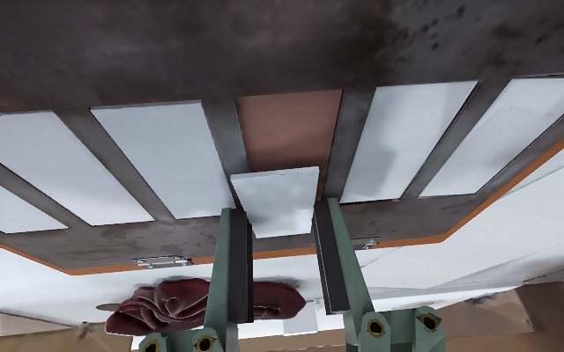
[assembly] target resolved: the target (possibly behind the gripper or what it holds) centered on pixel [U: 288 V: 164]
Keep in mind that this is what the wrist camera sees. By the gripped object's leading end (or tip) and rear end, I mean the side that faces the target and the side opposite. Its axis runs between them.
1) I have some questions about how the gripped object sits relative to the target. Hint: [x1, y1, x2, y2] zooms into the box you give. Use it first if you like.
[100, 30, 420, 350]
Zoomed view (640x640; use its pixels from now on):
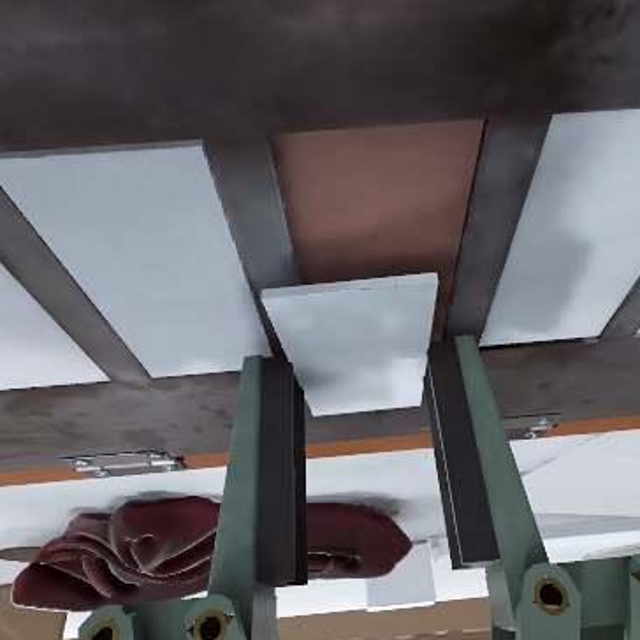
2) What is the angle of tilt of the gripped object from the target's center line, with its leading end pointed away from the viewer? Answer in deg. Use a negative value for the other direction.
-5
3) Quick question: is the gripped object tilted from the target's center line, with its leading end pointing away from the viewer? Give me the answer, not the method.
no
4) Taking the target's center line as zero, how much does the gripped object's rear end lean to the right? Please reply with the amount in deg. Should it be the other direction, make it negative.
0
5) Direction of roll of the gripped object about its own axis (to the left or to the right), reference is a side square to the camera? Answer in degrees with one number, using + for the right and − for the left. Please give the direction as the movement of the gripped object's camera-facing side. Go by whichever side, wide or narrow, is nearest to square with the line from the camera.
-1
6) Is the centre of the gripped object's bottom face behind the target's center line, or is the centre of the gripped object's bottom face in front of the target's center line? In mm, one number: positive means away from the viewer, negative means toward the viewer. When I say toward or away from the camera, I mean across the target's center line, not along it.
29.0
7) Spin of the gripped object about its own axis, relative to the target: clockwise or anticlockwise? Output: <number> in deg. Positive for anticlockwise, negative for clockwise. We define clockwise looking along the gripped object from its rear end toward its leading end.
2
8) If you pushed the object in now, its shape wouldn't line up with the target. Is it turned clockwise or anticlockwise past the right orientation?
It's turned anticlockwise past it.
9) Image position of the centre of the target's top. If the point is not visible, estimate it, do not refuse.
[377, 268]
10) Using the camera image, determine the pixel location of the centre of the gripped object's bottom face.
[359, 357]
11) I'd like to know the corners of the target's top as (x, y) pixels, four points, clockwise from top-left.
[266, 125], [486, 110], [439, 348], [315, 359]
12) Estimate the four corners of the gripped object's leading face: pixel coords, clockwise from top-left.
[261, 289], [436, 272], [419, 398], [313, 409]
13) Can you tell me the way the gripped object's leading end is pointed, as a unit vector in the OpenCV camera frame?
[-0.09, -0.85, 0.52]
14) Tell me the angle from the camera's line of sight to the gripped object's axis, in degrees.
66 degrees
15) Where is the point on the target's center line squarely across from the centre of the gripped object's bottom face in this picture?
[380, 289]
